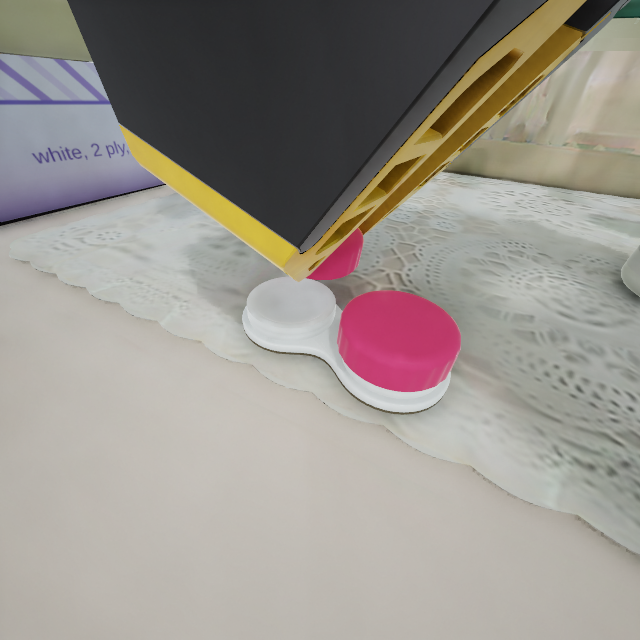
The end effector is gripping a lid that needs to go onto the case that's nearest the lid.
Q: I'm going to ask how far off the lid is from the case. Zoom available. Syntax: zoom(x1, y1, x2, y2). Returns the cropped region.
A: zoom(230, 230, 410, 410)
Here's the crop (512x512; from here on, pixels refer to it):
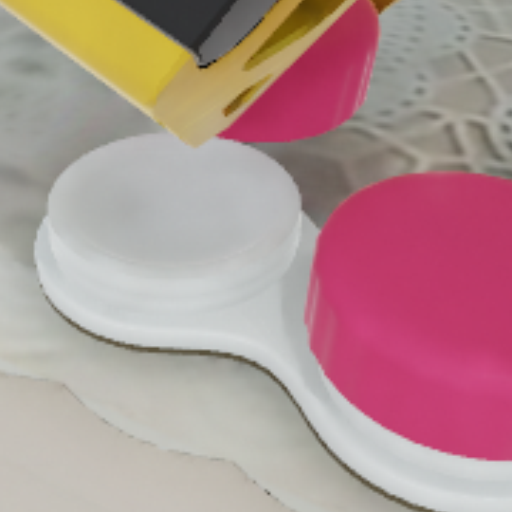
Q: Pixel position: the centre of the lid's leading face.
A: (239, 65)
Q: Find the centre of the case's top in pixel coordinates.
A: (175, 194)
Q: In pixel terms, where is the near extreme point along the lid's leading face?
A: (242, 143)
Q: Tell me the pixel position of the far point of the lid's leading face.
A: (237, 4)
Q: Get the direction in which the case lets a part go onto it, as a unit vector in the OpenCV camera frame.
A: [-0.04, 0.77, 0.63]
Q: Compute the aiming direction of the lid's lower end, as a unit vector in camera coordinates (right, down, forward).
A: [-0.14, 0.71, 0.69]
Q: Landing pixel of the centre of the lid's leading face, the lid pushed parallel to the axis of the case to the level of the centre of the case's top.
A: (237, 134)
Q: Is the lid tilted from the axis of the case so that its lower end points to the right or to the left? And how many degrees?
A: 5° left
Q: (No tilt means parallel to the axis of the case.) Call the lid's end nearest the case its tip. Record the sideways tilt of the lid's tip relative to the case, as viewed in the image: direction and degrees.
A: Left, 5°
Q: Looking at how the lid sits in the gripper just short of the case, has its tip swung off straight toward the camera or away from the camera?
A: Its tip has swung 5° away from the camera.
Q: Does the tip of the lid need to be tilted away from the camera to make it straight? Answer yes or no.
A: no
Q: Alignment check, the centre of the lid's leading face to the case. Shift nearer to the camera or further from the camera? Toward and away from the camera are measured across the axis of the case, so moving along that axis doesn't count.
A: Nearer
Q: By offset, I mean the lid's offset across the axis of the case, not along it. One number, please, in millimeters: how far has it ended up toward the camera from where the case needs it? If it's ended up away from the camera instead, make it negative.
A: -12.4 mm
